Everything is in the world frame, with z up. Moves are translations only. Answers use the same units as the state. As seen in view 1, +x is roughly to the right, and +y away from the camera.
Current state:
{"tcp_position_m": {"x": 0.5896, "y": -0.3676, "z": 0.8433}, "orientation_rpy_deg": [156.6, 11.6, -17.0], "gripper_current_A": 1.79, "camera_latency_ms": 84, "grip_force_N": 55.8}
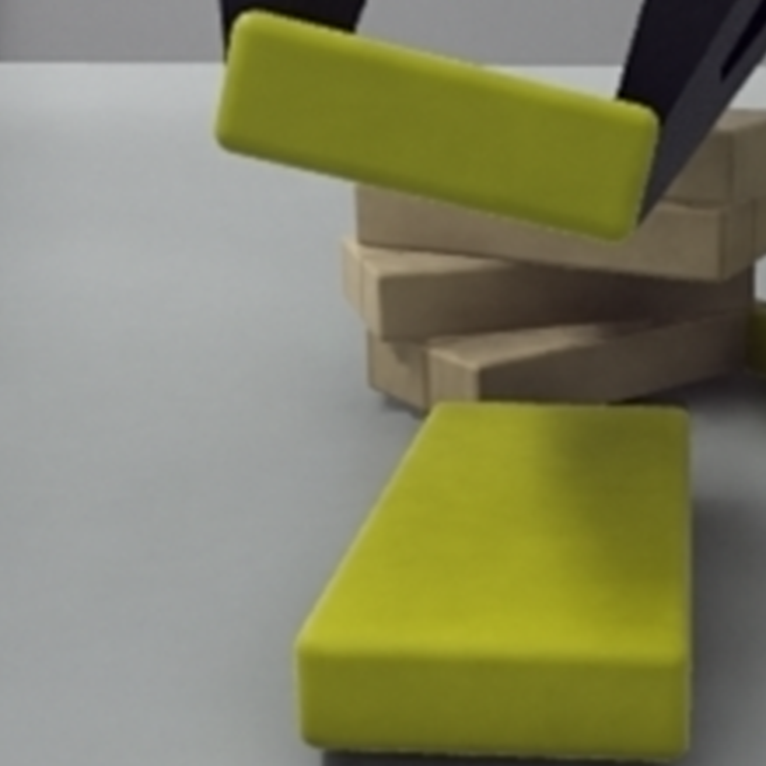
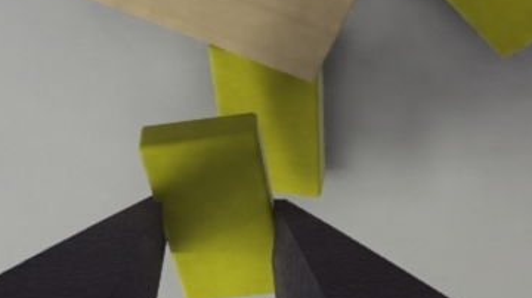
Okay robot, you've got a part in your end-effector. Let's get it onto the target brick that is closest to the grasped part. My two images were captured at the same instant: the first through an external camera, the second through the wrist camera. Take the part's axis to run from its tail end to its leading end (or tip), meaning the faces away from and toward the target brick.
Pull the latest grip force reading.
55.8 N
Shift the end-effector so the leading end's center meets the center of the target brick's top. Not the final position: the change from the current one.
{"x": 0.0048, "y": -0.0015, "z": -0.0212}
